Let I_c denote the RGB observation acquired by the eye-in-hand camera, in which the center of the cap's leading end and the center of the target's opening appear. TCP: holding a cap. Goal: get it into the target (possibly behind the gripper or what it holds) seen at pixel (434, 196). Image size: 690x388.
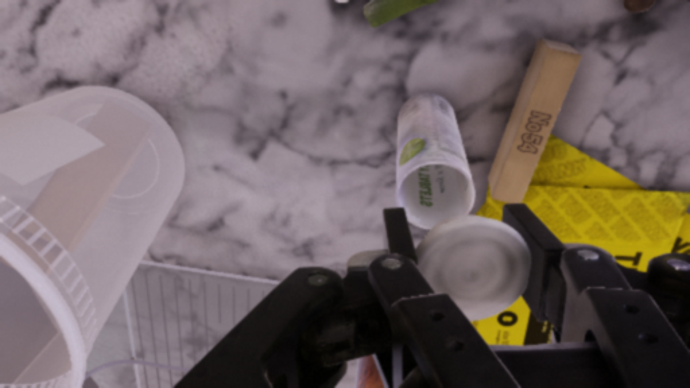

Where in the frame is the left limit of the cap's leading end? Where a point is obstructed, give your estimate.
(418, 262)
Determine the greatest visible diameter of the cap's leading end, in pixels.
92
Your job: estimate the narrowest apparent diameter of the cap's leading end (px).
74
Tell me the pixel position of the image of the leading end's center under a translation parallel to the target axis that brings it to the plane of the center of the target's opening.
(451, 189)
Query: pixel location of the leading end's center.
(462, 254)
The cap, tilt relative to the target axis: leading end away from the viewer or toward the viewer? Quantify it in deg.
1 degree away
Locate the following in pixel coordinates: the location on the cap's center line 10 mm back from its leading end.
(470, 273)
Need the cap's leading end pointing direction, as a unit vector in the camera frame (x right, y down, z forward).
[-0.01, -0.45, 0.89]
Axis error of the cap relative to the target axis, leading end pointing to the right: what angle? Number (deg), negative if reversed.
-7
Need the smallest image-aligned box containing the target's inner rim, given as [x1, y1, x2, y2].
[398, 163, 472, 227]
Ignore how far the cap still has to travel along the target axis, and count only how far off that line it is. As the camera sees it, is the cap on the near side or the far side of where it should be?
the near side
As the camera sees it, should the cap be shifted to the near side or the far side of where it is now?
the far side
